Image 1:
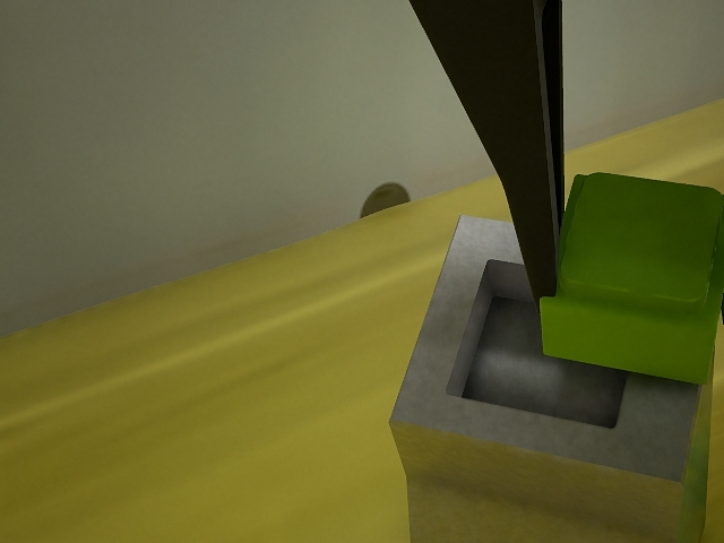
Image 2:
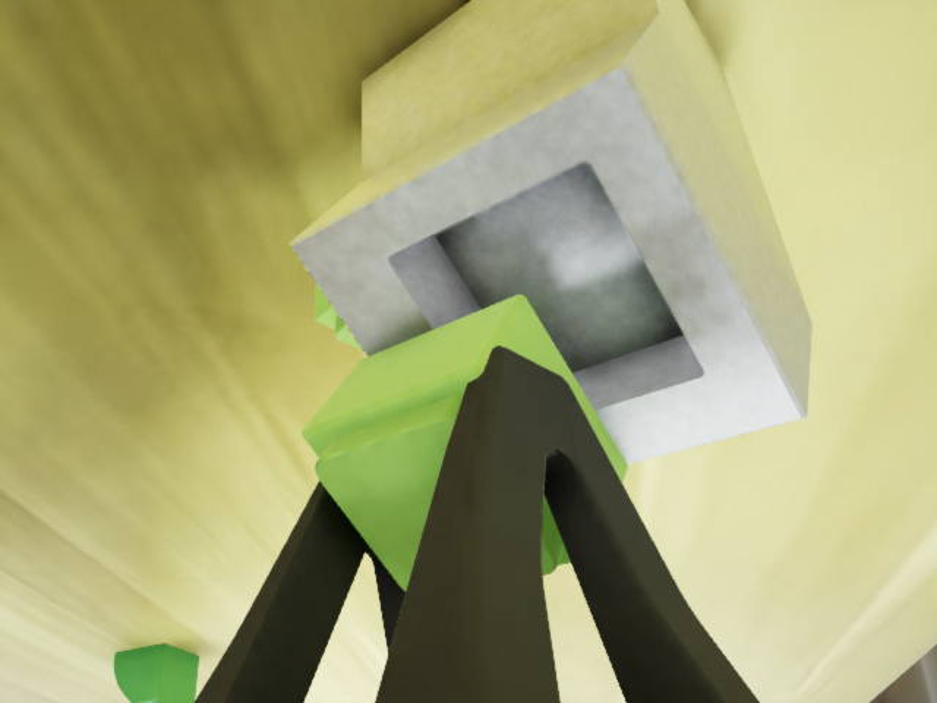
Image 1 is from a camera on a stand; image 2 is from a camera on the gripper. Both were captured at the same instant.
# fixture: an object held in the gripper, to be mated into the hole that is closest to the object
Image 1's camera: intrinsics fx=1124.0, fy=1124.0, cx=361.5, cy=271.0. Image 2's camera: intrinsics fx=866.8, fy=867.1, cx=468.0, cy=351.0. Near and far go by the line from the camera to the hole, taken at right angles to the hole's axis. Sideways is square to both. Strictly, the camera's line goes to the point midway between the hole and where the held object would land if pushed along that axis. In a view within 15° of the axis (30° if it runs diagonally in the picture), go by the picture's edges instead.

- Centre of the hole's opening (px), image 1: (547, 338)
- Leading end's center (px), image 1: (637, 303)
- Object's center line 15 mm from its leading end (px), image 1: (640, 260)
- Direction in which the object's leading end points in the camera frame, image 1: [0.17, 0.57, 0.80]
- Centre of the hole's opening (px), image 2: (540, 314)
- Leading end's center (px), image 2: (490, 412)
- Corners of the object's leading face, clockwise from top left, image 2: (357, 360), (523, 291), (630, 467), (463, 511)
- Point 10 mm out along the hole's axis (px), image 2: (519, 352)
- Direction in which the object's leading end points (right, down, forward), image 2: [0.34, -0.52, 0.78]
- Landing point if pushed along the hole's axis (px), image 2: (492, 409)
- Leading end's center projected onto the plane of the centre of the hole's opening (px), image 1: (637, 305)
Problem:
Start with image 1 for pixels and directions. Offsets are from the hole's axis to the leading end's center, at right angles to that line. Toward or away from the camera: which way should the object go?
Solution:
Toward the camera
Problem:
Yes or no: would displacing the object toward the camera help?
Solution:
Yes
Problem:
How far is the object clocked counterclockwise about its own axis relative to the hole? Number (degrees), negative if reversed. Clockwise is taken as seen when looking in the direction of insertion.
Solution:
0.1
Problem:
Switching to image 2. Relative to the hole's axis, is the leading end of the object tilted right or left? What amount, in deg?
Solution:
0.1° right
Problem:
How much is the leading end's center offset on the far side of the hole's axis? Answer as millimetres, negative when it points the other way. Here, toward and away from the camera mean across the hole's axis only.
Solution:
19.6
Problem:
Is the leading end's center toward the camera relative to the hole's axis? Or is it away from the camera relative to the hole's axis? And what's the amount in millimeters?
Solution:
19.6 mm away
